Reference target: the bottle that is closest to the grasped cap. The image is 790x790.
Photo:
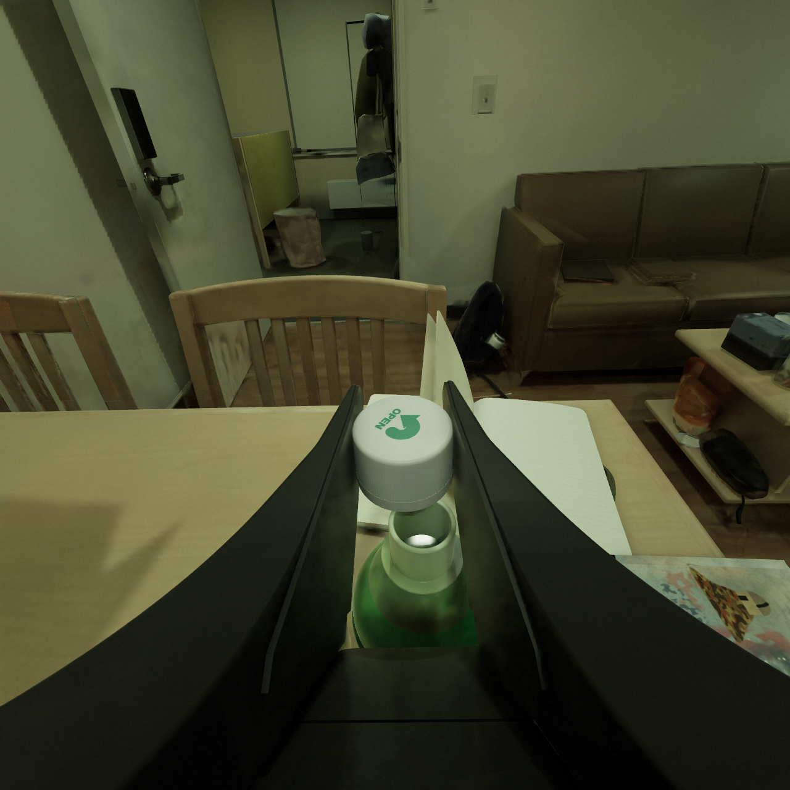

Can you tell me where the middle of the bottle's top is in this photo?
x=422, y=521
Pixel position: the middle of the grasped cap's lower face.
x=404, y=471
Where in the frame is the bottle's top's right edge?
x=456, y=521
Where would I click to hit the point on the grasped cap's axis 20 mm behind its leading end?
x=402, y=426
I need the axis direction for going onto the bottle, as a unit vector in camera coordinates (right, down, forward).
[0.04, 0.80, 0.59]
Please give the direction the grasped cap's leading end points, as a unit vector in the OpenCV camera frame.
[0.05, 0.78, 0.62]
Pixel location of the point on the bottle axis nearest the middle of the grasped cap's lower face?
x=422, y=469
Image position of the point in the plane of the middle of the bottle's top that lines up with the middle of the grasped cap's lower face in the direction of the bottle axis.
x=406, y=524
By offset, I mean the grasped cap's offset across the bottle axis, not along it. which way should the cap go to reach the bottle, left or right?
right
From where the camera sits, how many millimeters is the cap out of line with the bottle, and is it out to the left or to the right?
5.7 mm, to the left
